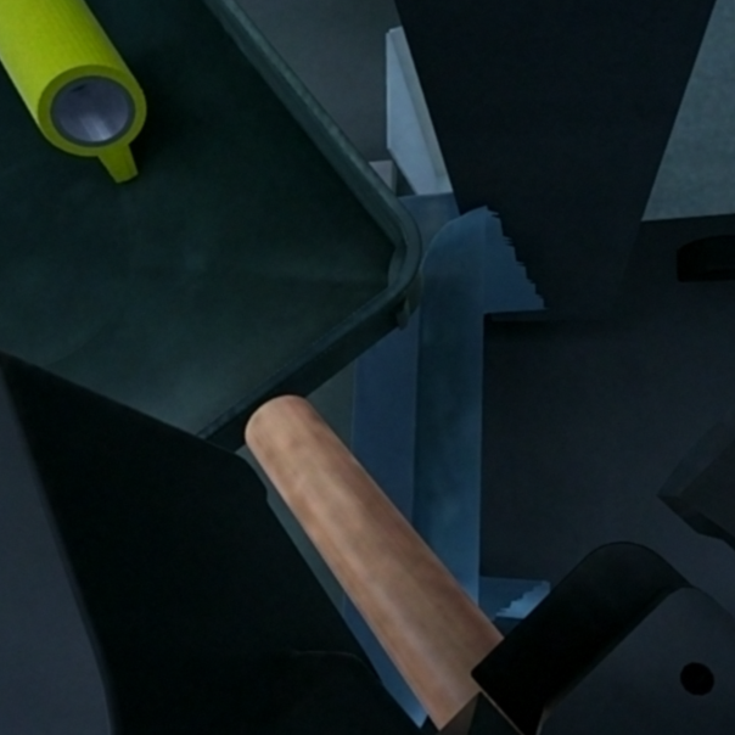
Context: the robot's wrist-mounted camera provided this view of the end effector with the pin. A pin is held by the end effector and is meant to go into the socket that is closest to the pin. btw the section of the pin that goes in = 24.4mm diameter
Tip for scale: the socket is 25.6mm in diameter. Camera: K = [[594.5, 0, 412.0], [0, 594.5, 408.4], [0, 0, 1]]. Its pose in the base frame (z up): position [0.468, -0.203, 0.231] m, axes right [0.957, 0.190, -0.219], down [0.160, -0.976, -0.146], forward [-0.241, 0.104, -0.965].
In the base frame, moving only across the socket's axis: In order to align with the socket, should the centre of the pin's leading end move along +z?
Yes
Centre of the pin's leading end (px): (277, 421)
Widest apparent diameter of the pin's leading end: 73 px
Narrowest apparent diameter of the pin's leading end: 46 px
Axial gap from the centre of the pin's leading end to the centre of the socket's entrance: 148 mm
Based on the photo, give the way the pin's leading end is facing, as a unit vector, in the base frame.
[-0.79, 0.54, -0.30]
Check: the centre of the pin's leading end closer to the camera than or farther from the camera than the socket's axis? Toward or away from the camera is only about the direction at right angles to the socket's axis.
Farther
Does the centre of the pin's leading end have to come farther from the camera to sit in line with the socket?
No
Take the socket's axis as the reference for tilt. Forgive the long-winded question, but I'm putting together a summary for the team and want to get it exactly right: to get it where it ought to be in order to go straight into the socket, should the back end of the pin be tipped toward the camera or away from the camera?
Away
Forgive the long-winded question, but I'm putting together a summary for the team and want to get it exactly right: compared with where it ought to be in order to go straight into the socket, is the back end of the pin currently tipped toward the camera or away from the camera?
Toward
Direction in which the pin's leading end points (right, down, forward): [-0.58, -0.61, 0.54]
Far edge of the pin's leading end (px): (289, 439)
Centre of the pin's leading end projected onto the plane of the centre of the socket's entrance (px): (91, 118)
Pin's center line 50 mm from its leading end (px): (357, 529)
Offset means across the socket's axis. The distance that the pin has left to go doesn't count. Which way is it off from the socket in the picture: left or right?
Left
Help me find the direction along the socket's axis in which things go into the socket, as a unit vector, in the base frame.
[-0.71, 0.70, 0.00]
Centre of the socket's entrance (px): (94, 113)
